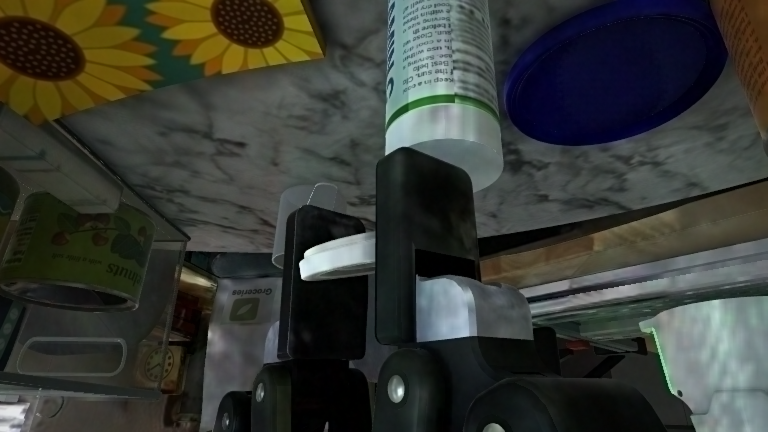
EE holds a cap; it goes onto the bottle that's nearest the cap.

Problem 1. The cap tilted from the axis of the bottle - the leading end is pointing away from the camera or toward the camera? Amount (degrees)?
14° toward
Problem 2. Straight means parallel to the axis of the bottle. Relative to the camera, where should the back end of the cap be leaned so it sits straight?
Toward the camera
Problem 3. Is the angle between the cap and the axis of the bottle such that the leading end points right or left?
Left
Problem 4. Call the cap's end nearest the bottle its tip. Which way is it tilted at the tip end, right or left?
left
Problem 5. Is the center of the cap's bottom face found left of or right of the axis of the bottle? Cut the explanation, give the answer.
Left
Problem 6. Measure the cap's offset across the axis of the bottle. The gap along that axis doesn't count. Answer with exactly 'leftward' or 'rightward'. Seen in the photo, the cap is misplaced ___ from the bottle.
leftward
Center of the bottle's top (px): [443, 172]
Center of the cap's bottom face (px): [371, 242]
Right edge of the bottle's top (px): [503, 171]
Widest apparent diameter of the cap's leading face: 138 px
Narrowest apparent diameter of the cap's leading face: 20 px
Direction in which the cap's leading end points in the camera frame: [-0.18, -0.96, 0.19]
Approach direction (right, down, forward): [0.02, -0.91, 0.41]
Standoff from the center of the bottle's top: 19 mm
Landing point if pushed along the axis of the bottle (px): [374, 170]
